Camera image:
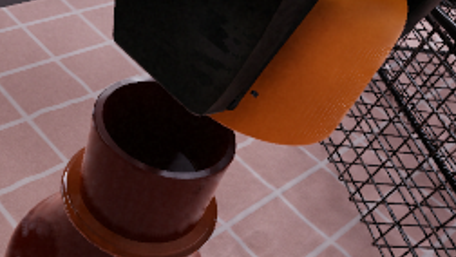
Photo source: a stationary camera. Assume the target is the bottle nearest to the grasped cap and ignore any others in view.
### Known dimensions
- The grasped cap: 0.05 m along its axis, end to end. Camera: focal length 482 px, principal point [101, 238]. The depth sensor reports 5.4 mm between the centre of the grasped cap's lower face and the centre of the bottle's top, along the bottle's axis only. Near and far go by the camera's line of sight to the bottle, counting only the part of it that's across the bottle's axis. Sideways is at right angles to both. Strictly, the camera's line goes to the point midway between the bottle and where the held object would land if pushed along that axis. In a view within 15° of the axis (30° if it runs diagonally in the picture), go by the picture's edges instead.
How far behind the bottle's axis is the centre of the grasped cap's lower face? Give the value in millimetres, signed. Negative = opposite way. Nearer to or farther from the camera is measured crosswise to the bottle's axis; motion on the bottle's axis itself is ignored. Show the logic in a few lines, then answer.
Bottom at [248, 81], bottle at [166, 123]
Gap along the axis ≈ 5.4 mm
Pushed straight on, it lands at [235, 106]
Its miss has a component of 42.6 px away from the viewer
Scale that way ≈ 3.55 px/mm
Offset = 42.6 / 3.55 = 12.0 mm
So: 12.0

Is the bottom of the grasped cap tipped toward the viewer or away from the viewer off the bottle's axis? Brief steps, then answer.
Bottom at [248, 81]
10 mm back along its center line: [280, 27]
If it were straight, that would be at [276, 28]
The difference has a component of 2.2 px away from the viewer
At about 3.1 px/mm, that's 2.2 / 3.1 = 0.7 mm
Its upper end leans asin(0.7 / 10) = 4° that way, so its bottom points toward the viewer
So: toward

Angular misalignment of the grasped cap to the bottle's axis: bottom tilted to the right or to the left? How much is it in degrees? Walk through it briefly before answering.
Bottom at [248, 81]
10 mm back along its center line: [280, 27]
If it were straight, that would be at [276, 28]
The difference has a component of 3.5 px to the right
At about 6.56 px/mm, that's 3.5 / 6.56 = 0.5 mm
Its upper end leans asin(0.5 / 10) = 3° that way, so its bottom points to the left
So: left, 3°

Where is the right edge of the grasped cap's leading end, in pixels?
[334, 123]

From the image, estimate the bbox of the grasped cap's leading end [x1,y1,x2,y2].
[159, 27, 334, 148]

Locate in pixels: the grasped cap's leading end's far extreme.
[262, 43]

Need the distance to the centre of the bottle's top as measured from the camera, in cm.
8.3 cm

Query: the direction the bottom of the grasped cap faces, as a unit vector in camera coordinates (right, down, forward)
[-0.27, 0.59, 0.76]

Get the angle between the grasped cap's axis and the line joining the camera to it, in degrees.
64°
